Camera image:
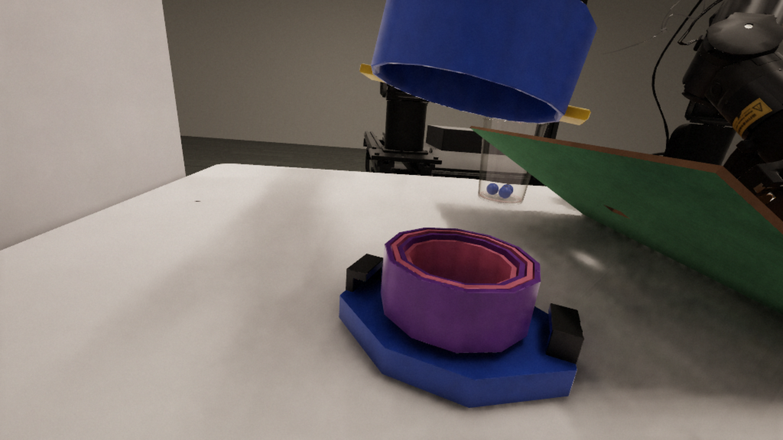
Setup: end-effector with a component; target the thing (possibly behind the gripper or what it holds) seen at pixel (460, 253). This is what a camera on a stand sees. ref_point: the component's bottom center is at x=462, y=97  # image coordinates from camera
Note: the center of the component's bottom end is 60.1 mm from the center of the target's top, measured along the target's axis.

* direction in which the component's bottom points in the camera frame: [-0.26, 0.94, 0.22]
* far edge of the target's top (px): x=462, y=229
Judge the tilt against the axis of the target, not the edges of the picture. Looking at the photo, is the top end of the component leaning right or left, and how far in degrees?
Right, 9°
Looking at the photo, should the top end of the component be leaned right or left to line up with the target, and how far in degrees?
Left, 9°
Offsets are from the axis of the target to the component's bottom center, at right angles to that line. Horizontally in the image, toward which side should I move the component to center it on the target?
The right.
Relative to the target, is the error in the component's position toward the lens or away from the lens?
Away from the lens
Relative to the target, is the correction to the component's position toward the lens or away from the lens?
Toward the lens
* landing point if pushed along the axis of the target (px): x=441, y=245
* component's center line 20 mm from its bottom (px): x=480, y=40
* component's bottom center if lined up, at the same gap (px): x=485, y=98
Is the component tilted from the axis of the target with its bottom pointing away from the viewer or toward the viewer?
toward
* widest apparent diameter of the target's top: 160 px
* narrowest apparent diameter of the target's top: 60 px
